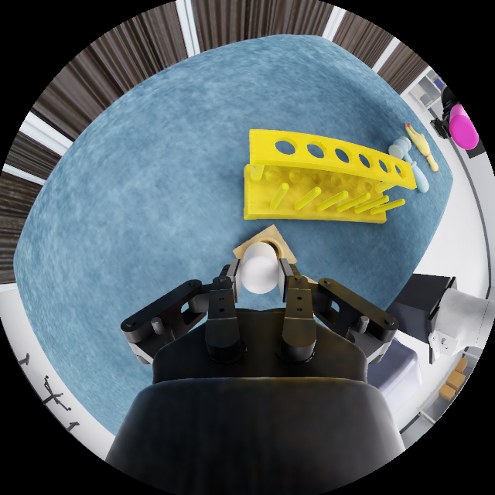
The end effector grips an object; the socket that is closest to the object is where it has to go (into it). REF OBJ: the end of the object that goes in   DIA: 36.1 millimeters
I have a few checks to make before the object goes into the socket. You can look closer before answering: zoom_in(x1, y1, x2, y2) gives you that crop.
zoom_in(210, 220, 310, 320)
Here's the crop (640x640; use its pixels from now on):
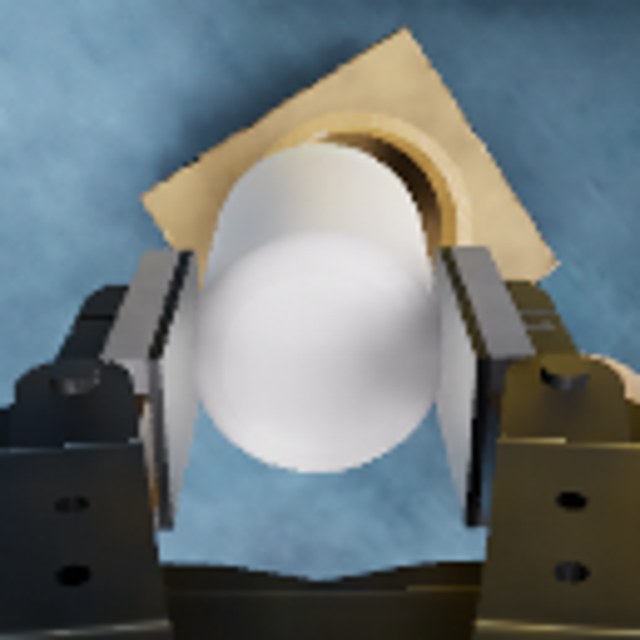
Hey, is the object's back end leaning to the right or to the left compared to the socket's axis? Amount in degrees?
Left, 5°
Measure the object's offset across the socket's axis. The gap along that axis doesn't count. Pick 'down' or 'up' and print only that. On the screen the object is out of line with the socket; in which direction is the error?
down
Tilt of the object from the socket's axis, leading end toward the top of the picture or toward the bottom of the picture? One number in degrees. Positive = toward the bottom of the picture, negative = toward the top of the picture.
-13
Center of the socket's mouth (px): (357, 229)
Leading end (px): (318, 244)
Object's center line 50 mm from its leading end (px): (323, 337)
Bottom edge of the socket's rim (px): (356, 331)
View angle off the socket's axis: 7°
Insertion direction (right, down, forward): [-0.02, 0.03, 1.00]
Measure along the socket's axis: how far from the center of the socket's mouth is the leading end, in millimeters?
Unclear from nearly end-on: about 1 to 22 mm. A side view would settle it.
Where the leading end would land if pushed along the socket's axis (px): (316, 244)
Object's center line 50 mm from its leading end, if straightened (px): (355, 255)
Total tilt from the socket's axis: 14°
